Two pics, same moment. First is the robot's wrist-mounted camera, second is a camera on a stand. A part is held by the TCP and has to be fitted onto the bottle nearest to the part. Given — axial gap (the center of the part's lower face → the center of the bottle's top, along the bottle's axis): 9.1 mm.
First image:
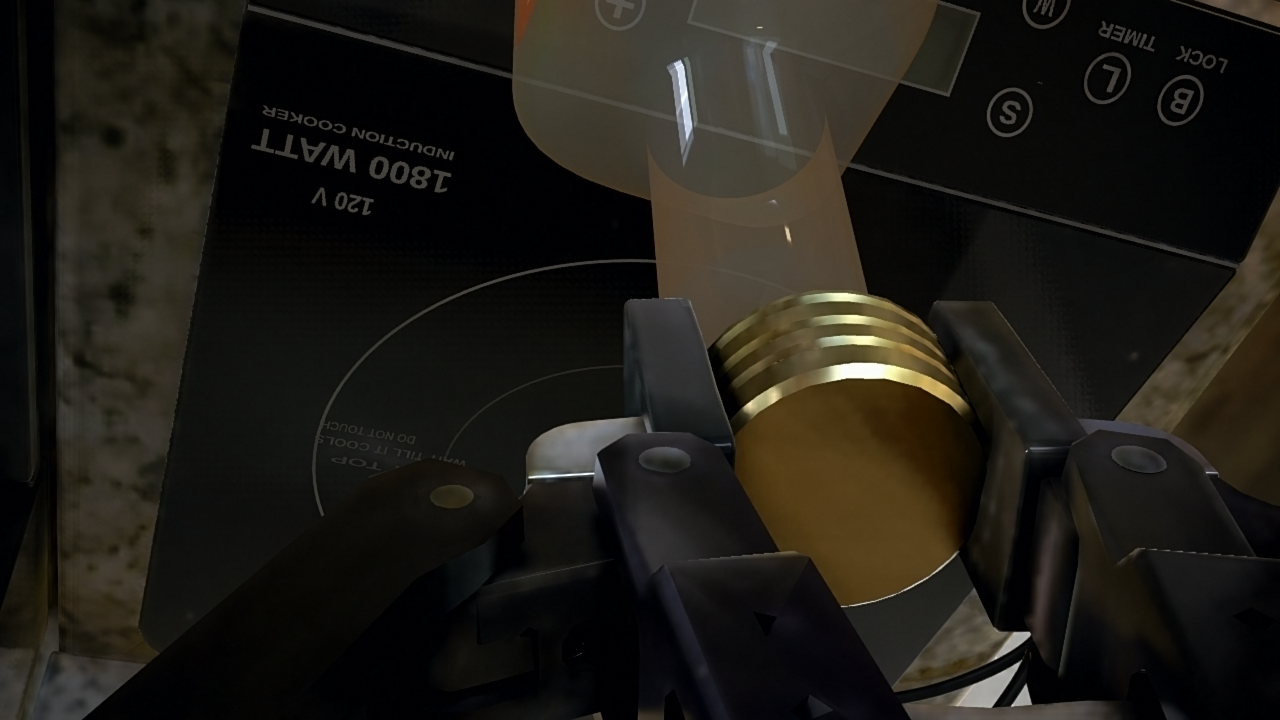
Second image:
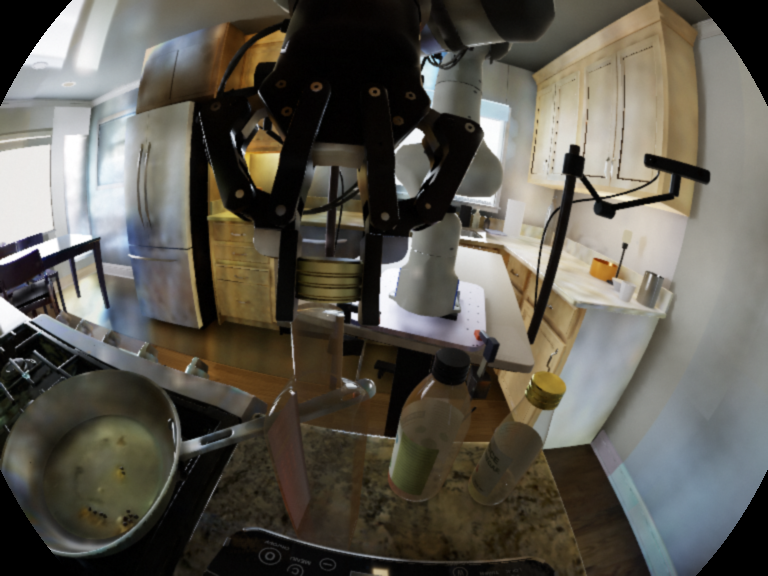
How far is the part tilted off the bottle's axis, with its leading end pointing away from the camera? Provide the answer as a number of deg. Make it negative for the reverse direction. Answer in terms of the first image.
13
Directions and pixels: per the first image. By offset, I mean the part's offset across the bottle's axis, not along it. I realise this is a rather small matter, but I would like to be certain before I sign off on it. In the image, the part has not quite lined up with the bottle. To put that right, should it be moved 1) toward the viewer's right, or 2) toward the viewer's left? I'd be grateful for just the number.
2
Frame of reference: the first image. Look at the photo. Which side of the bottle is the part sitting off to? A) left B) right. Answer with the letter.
B
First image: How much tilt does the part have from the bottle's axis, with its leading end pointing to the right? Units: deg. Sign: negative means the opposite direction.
-4
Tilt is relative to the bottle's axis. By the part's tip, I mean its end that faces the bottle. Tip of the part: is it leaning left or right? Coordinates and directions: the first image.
Left.
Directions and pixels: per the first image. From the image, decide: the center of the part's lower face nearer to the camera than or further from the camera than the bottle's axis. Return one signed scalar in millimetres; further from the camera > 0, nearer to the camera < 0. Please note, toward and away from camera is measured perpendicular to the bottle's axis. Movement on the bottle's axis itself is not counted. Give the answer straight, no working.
2.0
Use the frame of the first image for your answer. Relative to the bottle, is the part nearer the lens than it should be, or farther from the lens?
Farther
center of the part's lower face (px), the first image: [818, 410]
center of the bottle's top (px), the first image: [769, 347]
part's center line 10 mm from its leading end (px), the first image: [835, 461]
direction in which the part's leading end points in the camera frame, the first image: [-0.07, -0.51, 0.86]
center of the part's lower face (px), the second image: [327, 296]
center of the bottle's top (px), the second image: [317, 313]
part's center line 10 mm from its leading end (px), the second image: [328, 273]
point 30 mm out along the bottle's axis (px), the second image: [318, 249]
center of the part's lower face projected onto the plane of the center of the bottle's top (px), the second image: [327, 315]
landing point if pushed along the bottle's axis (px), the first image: [808, 353]
